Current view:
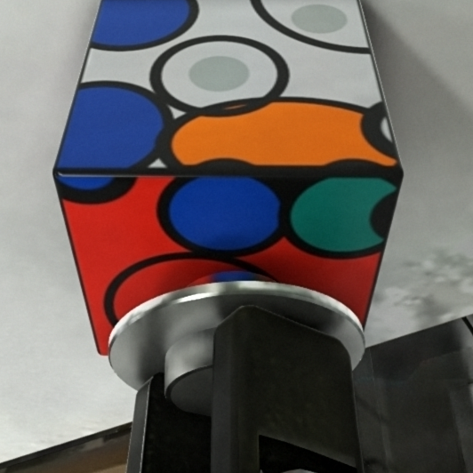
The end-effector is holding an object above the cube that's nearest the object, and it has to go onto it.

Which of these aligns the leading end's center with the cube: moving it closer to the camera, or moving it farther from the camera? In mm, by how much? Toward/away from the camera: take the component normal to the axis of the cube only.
Closer, 0.9 mm
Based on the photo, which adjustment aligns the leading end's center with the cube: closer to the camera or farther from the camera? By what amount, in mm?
Closer, 0.9 mm
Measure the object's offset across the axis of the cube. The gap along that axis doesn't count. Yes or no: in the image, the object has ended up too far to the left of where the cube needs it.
No
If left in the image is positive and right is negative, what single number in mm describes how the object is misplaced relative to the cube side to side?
-1.3 mm
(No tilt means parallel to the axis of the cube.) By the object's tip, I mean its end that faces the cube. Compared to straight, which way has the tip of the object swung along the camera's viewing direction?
Toward the camera
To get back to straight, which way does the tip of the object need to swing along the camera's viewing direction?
Away from the camera
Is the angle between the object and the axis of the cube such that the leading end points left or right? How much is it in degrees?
Left, 4°
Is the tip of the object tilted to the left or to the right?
The tip is tilted to the left.
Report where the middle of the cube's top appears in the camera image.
[225, 281]
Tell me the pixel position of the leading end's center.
[232, 299]
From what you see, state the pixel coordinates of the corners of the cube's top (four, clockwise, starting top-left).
[48, 171], [407, 173], [358, 364], [96, 358]
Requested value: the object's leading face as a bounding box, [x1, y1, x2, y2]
[178, 270, 285, 326]
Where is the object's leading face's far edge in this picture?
[231, 326]
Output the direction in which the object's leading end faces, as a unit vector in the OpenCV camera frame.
[-0.01, -0.76, 0.65]
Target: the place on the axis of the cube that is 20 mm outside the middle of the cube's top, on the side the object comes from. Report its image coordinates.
[223, 378]
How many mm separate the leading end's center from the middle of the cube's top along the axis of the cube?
3.5 mm
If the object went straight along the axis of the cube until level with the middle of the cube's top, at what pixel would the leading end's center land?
[232, 284]
